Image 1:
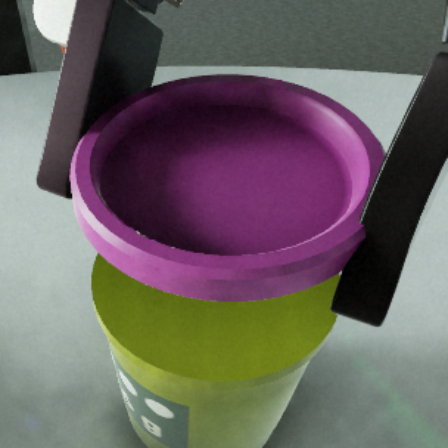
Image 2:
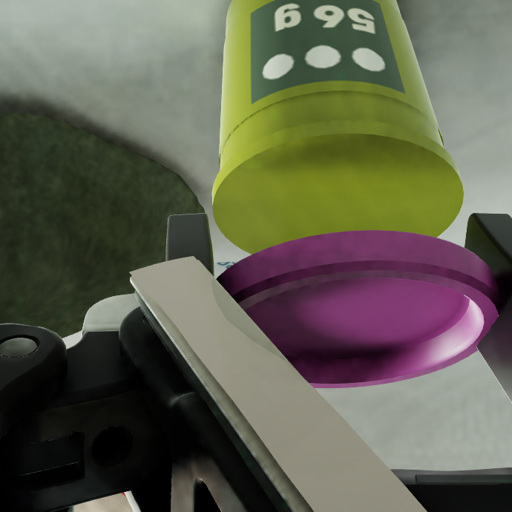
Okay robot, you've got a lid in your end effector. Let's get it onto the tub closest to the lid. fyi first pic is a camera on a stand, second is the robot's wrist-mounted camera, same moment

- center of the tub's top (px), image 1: (211, 272)
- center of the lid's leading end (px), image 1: (219, 183)
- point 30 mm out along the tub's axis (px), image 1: (215, 144)
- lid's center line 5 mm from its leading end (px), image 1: (221, 160)
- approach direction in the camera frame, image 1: [0.13, 0.72, 0.68]
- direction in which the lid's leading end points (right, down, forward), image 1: [0.12, 0.70, 0.71]
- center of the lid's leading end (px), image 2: (347, 301)
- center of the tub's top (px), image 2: (336, 208)
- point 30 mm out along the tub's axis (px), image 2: (350, 359)
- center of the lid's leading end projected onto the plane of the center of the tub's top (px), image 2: (338, 201)
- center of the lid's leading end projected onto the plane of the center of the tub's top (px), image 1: (216, 265)

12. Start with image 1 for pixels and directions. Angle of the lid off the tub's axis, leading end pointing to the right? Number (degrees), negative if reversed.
-1

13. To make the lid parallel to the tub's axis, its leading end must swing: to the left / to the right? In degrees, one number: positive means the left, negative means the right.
-1

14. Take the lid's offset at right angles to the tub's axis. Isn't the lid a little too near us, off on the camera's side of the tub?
No

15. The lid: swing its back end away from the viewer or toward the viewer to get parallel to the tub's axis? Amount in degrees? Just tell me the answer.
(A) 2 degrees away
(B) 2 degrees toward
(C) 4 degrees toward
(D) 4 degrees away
A

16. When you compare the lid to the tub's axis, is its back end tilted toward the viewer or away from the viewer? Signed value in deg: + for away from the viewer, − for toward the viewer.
-2

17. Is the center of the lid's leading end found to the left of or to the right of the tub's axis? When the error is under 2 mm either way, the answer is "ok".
ok

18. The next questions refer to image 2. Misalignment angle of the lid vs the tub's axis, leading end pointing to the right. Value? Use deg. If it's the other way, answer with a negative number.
-1

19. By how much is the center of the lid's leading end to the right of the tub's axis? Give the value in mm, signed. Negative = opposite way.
0.4

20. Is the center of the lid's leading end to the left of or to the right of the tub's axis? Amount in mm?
0.4 mm right
